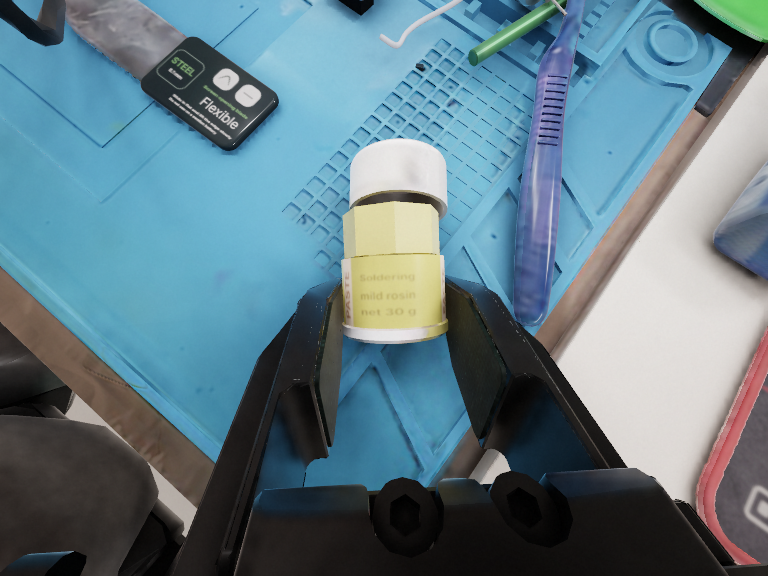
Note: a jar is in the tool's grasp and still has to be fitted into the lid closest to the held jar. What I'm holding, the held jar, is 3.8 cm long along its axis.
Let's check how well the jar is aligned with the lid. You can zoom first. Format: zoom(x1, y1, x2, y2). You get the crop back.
zoom(210, 110, 480, 380)
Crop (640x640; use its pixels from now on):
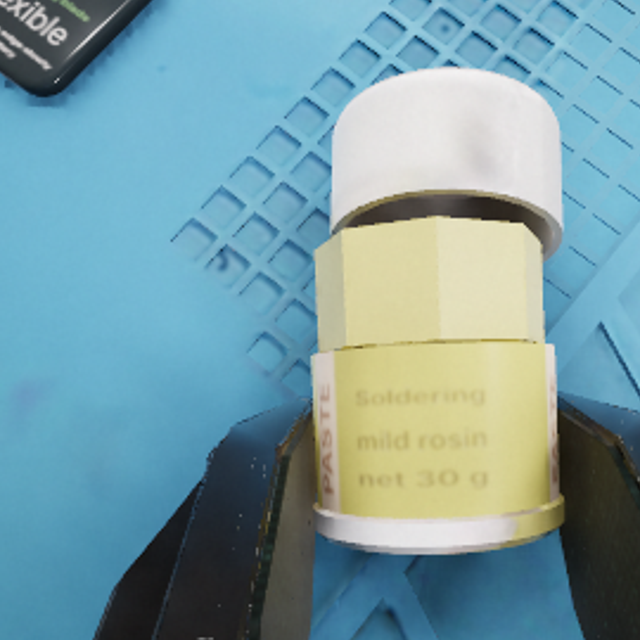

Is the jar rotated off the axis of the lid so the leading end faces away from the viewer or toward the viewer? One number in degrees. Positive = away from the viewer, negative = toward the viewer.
-11

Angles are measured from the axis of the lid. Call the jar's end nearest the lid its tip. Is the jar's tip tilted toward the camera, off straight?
Yes.

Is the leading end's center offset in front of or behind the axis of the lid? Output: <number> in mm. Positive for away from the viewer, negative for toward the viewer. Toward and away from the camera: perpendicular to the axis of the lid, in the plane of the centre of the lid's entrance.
-9.8

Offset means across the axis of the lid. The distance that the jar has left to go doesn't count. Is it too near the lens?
Yes

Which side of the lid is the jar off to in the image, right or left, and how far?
Left, 2.5 mm

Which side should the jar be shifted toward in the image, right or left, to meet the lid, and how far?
Right, 2.5 mm

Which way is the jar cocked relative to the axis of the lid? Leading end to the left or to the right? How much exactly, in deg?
2° left
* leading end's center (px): (428, 246)
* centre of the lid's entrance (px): (445, 245)
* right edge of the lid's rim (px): (552, 244)
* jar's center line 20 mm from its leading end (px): (433, 394)
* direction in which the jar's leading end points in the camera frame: [-0.04, -1.00, -0.04]
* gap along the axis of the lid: 4.4 mm
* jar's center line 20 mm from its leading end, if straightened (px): (427, 391)
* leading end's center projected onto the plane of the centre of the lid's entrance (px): (428, 215)
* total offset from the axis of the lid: 10.1 mm
